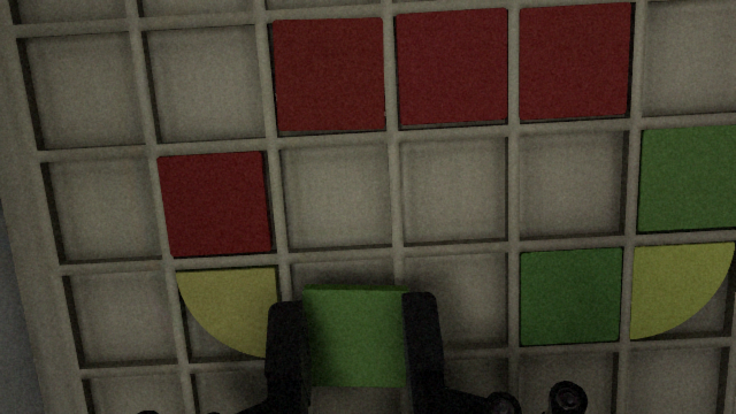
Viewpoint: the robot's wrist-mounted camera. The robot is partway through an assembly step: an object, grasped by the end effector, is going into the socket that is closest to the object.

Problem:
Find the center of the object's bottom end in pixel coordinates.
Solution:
(355, 333)

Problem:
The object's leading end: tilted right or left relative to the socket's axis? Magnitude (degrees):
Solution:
left, 1 degree

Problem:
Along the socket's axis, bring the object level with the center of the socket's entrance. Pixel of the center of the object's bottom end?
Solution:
(355, 320)

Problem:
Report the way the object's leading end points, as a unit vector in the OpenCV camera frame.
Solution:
[-0.01, -0.24, 0.97]

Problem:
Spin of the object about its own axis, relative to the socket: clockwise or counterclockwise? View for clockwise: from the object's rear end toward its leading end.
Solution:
clockwise

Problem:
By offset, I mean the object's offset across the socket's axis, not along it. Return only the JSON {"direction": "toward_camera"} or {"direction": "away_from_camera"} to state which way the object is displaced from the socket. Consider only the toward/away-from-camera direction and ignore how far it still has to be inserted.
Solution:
{"direction": "away_from_camera"}

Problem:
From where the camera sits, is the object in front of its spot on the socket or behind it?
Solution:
behind

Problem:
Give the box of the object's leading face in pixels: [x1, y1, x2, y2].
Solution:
[303, 283, 409, 380]

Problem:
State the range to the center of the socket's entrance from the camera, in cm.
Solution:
15.9 cm

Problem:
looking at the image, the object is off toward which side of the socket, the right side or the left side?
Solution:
the right side

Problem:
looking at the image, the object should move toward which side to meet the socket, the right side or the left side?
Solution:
the left side

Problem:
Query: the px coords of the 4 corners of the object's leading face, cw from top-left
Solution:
(303, 283), (409, 285), (404, 380), (303, 378)

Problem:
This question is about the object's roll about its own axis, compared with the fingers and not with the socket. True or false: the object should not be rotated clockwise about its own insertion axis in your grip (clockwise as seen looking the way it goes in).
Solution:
True

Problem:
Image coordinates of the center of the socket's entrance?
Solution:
(344, 309)

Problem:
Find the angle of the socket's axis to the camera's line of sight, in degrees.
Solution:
24 degrees
